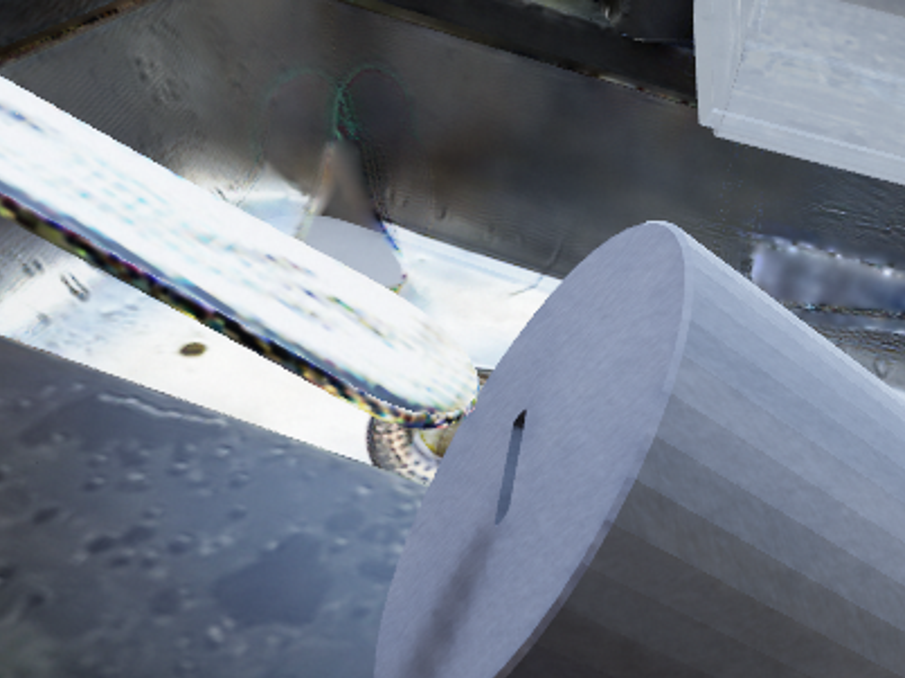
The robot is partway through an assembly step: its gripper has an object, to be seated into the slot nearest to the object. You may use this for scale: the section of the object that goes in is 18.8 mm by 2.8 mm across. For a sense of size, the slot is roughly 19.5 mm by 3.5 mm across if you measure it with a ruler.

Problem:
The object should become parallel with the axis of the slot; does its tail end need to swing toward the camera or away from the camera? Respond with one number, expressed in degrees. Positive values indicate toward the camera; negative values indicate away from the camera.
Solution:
+5
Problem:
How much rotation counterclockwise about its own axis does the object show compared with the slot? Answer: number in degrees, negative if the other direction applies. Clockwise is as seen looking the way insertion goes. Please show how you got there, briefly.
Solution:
Across its leading end, its midline runs from (471, 410) to (481, 397)
Matched to the slot, that would run from (471, 411) to (481, 396)
So it's rolled about 1° clockwise
Final answer: -1
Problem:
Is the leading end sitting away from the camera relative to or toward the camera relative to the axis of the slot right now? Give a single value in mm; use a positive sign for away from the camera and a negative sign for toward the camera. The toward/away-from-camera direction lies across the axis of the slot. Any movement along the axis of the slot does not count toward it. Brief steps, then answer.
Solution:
Leading end at (476, 404), slot at (511, 464)
Gap along the axis ≈ 7.8 mm
Pushed straight in, it lands at (533, 435)
Its miss has a component of 5.6 px toward the camera
Scale that way ≈ 2.41 px/mm
Offset = 5.6 / 2.41 = 2.3 mm
Final answer: -2.3
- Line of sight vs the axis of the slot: 73°
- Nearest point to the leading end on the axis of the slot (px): (454, 434)
